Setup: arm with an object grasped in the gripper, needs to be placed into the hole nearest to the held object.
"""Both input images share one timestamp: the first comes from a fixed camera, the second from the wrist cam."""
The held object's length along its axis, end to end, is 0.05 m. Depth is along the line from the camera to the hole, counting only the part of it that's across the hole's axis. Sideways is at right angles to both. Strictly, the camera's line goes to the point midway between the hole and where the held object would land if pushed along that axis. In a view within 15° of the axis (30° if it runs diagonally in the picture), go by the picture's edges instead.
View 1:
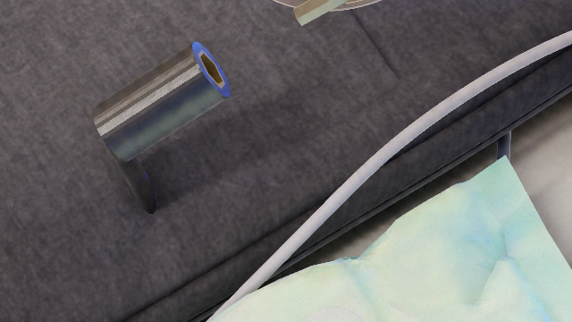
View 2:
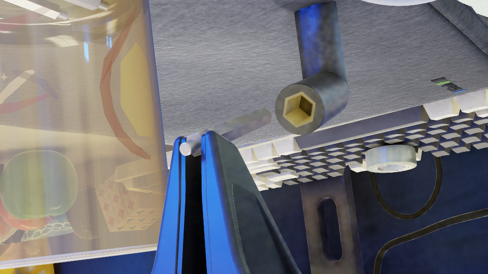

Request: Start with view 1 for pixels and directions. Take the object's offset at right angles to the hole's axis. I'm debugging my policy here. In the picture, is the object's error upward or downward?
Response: Downward

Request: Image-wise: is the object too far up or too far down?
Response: Too far down

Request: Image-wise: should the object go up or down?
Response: Up

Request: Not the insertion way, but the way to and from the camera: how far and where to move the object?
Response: 3.1 mm closer to the camera

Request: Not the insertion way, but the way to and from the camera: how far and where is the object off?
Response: 3.1 mm too far from the camera

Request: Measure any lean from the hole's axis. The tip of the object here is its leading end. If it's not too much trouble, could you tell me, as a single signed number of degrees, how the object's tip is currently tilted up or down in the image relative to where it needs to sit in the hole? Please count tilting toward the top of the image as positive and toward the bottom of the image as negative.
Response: +4°
